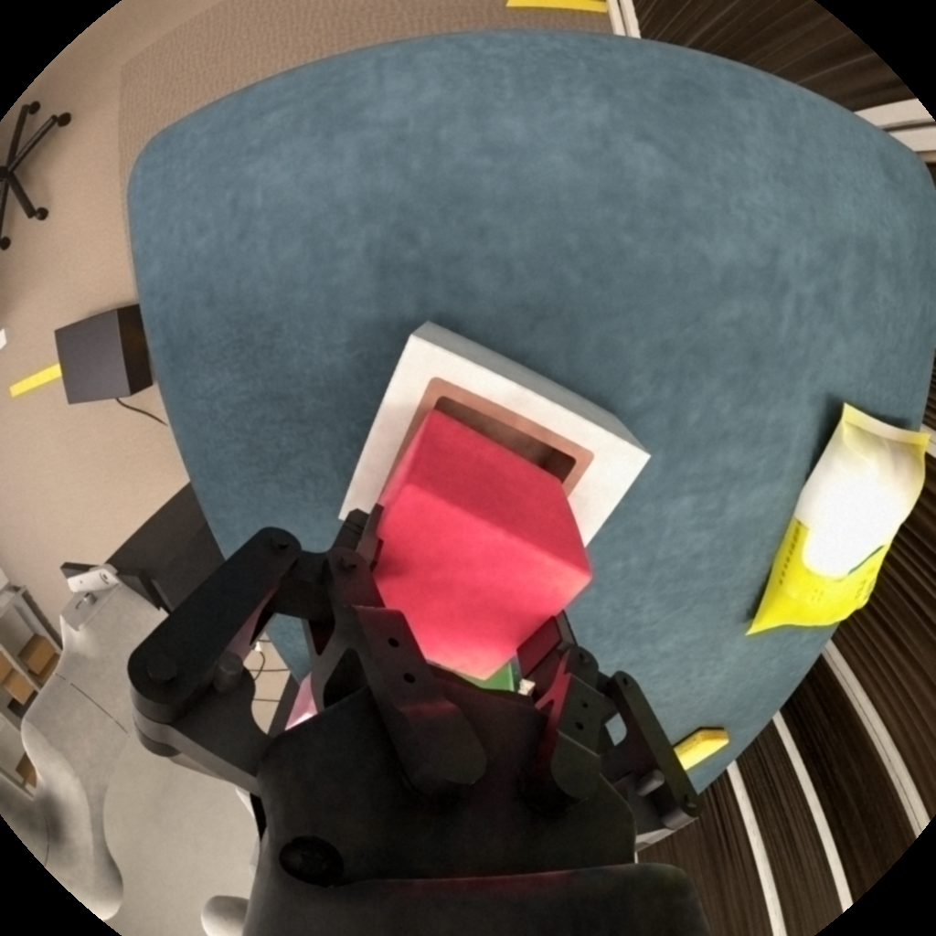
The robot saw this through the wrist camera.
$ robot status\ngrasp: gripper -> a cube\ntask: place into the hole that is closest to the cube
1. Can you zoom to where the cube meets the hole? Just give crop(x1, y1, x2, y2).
crop(340, 260, 740, 660)
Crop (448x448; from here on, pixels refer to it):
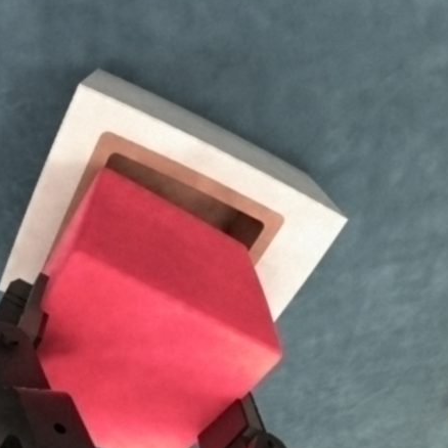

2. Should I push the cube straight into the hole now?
Not yet. Turn the cube 5° counterclockwise, as seen from its tail end. Move the cube 0.8 cm right and 0.5 cm towards the camera. Then push it straight in.

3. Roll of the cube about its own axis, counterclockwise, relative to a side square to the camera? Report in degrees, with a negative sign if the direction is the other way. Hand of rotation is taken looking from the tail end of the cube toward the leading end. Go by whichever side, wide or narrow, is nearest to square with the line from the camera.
-26
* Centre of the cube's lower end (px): x=136, y=269
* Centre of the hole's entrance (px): x=153, y=257
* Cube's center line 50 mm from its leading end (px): x=129, y=345
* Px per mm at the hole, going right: 2.3
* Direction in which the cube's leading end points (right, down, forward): [0.03, -0.45, 0.89]
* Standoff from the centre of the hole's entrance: 0.2 cm
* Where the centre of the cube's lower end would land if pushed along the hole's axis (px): x=136, y=266
